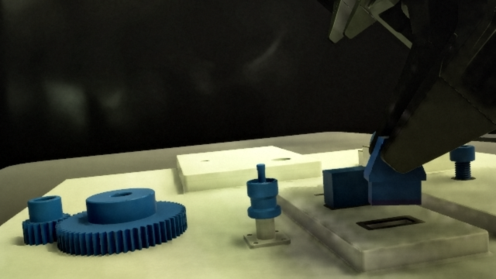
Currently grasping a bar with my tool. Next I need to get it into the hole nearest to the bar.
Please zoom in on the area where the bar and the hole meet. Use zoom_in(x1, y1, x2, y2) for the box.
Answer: zoom_in(330, 130, 460, 260)
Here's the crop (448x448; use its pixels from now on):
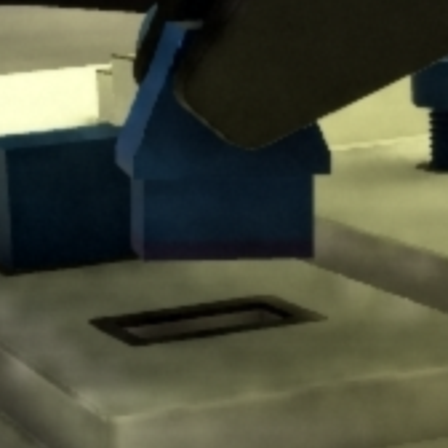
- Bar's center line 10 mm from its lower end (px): (220, 165)
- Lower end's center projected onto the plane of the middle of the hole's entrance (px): (224, 327)
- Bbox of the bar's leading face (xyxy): [131, 244, 314, 261]
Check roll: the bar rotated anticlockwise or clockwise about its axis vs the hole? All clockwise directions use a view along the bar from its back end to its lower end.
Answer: Clockwise
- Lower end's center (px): (220, 252)
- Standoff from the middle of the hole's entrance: 8.5 mm
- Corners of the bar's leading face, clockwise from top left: (131, 247), (295, 244), (314, 258), (143, 261)
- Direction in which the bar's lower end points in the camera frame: [0.04, 0.99, 0.09]
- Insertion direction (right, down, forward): [0.08, 0.99, 0.08]
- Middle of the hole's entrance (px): (204, 319)
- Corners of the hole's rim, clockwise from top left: (112, 322), (261, 301), (298, 316), (142, 339)
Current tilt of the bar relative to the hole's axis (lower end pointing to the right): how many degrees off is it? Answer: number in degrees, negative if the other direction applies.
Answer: -3
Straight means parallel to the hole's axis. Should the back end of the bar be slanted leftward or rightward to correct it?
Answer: It should be slanted leftward.
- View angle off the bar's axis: 76°
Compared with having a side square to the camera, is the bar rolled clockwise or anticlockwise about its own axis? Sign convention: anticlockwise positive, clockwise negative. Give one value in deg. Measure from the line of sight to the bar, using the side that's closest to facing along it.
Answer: 15
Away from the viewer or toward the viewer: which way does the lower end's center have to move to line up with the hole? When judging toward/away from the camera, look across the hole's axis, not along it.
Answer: Away
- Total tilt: 3°
